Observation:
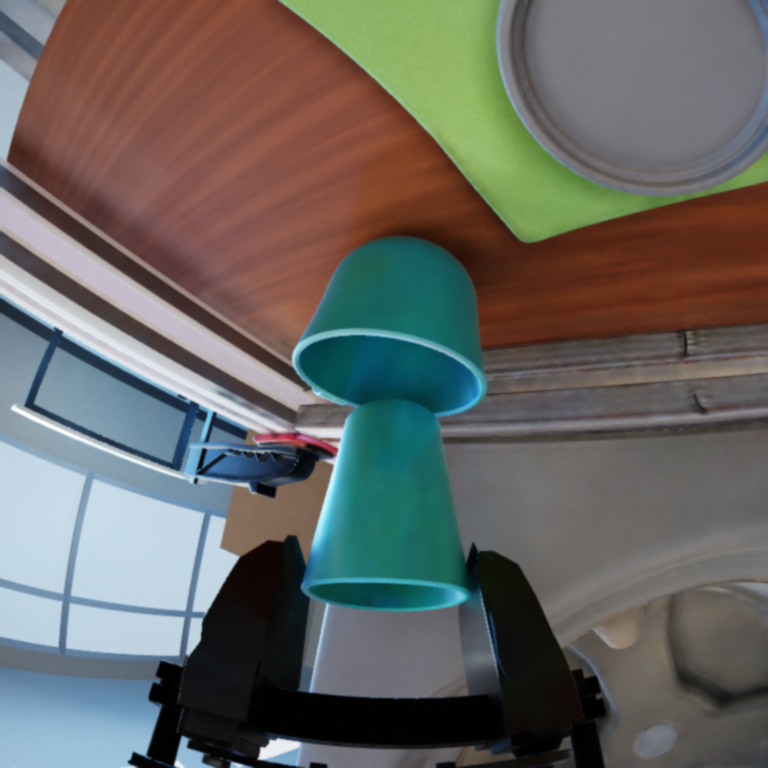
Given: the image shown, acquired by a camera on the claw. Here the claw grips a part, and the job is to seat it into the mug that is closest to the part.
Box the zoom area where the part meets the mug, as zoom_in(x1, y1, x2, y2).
zoom_in(150, 290, 520, 660)
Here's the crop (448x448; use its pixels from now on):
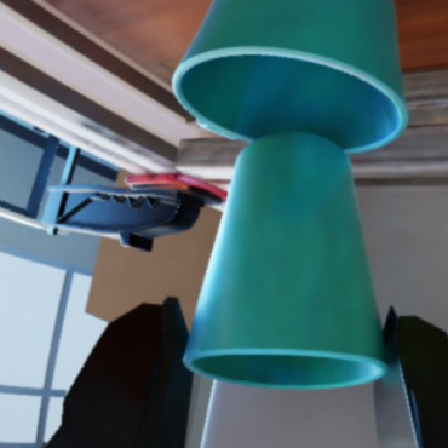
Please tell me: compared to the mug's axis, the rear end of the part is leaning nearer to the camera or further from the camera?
nearer
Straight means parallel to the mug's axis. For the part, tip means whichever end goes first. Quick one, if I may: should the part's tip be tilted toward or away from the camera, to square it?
Toward
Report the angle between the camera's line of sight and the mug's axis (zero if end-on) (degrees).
67°
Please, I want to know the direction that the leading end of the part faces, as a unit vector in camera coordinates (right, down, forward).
[0.04, -0.74, 0.67]
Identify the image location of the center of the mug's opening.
[287, 114]
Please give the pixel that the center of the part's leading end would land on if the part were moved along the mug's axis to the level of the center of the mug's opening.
[299, 132]
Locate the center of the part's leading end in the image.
[293, 167]
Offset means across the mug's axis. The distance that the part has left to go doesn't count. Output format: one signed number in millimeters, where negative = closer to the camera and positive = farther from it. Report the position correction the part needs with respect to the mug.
-11.2
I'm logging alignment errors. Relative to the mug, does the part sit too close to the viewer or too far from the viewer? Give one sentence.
It sits too far from the viewer.
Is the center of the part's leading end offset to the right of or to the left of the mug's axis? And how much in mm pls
right, 3.8 mm
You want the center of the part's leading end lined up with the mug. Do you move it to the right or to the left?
left
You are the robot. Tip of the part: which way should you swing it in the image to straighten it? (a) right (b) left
a
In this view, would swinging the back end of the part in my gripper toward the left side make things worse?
No
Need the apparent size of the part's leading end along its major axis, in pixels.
115 px
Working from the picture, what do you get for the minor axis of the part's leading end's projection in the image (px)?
67 px
